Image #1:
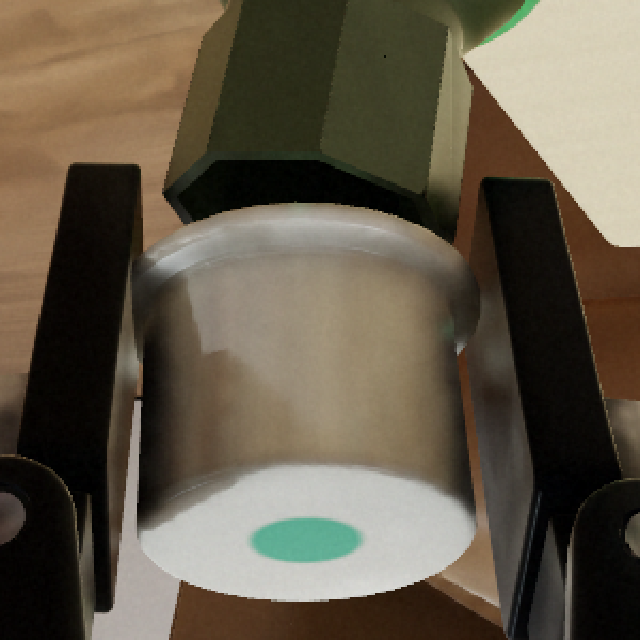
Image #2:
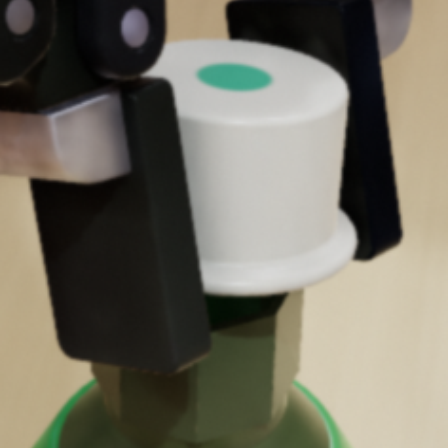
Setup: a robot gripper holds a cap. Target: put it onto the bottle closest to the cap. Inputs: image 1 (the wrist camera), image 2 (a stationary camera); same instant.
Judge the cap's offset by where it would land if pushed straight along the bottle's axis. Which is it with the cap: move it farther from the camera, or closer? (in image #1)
Move it closer to the camera, 4 mm.
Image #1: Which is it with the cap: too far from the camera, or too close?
Too far from the camera, 4 mm.
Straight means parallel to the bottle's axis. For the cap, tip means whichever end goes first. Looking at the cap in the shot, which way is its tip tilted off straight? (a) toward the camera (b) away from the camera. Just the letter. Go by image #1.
b
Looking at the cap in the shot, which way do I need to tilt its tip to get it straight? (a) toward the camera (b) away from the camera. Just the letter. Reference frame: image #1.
a
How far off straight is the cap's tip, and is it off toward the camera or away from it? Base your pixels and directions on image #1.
8°, away from the camera
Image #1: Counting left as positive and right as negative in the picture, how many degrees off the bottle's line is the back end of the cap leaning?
-12°
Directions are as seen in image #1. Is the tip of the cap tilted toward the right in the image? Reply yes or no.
no
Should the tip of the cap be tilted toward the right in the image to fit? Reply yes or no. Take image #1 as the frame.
yes
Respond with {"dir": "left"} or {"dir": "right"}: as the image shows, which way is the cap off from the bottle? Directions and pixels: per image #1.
{"dir": "right"}
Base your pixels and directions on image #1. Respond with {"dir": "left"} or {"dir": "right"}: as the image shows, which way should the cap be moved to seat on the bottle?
{"dir": "left"}
